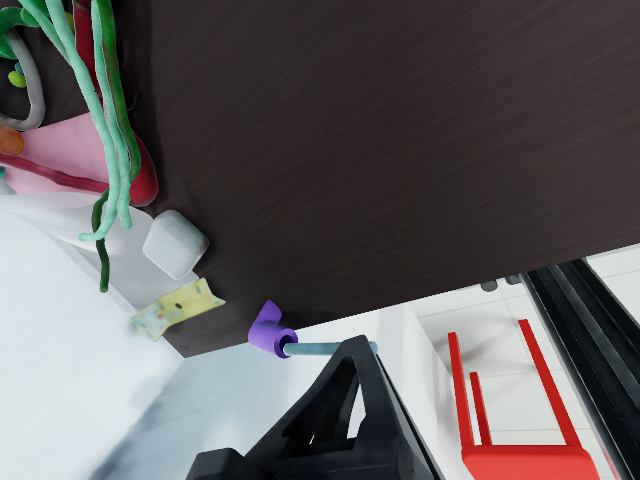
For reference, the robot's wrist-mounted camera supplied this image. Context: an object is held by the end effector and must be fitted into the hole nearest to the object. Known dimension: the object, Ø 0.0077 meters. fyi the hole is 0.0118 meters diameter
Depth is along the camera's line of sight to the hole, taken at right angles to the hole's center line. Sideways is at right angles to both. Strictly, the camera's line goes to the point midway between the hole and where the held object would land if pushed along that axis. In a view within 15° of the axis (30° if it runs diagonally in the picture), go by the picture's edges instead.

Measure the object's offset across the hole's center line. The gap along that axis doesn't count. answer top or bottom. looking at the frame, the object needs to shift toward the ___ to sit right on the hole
top
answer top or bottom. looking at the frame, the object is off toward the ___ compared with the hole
bottom
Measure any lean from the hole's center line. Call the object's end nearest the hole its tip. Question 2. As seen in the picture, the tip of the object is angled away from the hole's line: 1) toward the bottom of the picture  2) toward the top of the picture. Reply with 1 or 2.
1
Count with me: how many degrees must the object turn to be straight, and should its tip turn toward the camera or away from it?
6 degrees, away from the camera.
